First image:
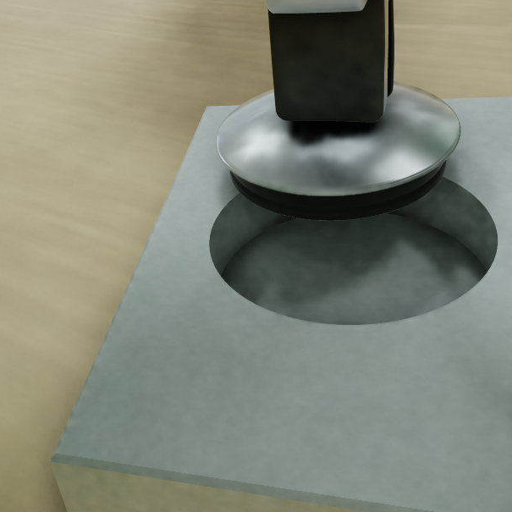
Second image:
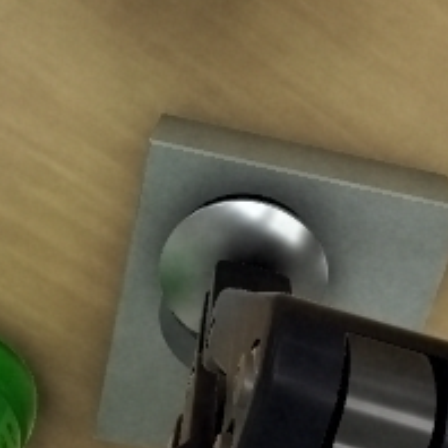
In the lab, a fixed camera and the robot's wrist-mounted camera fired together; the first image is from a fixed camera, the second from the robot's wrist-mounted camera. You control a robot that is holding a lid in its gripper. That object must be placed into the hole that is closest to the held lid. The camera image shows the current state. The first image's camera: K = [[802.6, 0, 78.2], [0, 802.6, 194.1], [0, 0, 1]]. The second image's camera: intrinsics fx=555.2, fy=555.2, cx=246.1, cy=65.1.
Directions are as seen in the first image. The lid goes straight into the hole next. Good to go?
Not yet. Move the lid 1.6 mm to the right and 24.1 mm toward the viewer. Then slide it straight in.
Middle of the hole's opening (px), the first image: (345, 231)
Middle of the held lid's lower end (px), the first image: (333, 162)
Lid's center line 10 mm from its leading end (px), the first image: (332, 122)
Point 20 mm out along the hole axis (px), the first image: (341, 145)
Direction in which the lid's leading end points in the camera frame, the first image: [0.20, 0.83, 0.52]
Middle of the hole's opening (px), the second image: (241, 319)
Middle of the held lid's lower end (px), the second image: (244, 258)
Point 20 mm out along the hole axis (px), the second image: (238, 368)
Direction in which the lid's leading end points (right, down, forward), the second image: [0.02, -0.27, 0.96]
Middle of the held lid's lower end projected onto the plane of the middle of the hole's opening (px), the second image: (244, 255)
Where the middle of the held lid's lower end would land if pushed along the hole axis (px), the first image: (334, 167)
